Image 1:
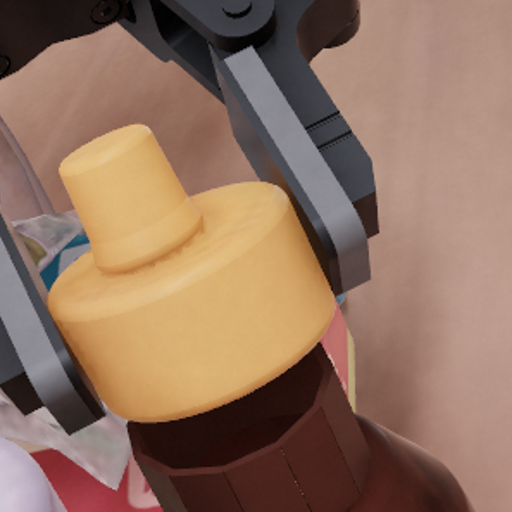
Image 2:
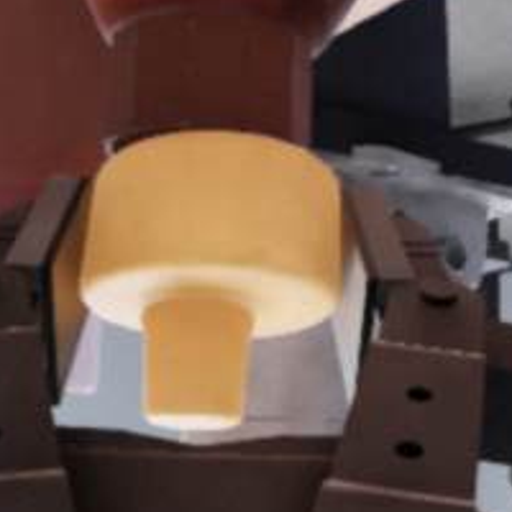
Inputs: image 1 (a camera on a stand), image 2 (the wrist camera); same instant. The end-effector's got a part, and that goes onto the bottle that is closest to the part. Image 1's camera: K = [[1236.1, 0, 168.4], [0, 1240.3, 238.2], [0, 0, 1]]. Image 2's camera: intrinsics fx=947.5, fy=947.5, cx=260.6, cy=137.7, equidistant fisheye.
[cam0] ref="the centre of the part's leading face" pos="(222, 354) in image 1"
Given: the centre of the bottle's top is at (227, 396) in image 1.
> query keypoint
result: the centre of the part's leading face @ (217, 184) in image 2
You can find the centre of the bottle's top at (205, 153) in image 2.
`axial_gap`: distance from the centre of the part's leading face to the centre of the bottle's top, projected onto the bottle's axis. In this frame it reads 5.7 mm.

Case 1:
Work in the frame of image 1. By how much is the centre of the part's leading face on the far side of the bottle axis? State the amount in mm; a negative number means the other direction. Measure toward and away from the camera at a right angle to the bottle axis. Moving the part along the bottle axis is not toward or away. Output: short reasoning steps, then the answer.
Image 1: leading end at (222, 354), bottle at (227, 396)
Image 2: leading end at (217, 184), bottle at (205, 153)
Let g be the gap along the axis, d the offset away from image 1's camera, and s the offset to the right in image 1
s ≈ 2.1 mm
In image 1 it looks 6.3 mm out along the axis: 0.82 g + 0.57 d = 6.3
In image 2 it looks 4.9 mm out along the axis: 0.97 g - 0.25 d + 0.01 s = 4.9
Solving: g = 5.7 mm, d = 2.8 mm
Answer: +2.8
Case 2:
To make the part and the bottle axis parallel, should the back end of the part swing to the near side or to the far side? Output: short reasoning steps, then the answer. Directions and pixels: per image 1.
If it were straight, the part would be seen about 57° from end-on
It's seen about 69° from end-on
Its back end leans 69 - 57 = 12° to the far side, so its leading end points to the near side
Answer: near side
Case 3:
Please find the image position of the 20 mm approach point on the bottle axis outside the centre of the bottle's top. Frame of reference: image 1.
(179, 298)
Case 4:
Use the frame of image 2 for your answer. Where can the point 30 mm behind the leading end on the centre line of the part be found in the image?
(212, 361)
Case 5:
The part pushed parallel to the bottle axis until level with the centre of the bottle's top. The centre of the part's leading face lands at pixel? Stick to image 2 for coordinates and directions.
(219, 150)
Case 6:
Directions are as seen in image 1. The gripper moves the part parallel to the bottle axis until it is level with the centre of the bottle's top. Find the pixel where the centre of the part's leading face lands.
(235, 381)
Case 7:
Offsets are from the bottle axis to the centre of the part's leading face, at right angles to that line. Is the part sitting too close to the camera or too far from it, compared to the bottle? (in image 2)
Too close
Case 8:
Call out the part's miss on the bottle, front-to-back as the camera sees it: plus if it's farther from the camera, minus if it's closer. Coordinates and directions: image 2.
-2.7 mm
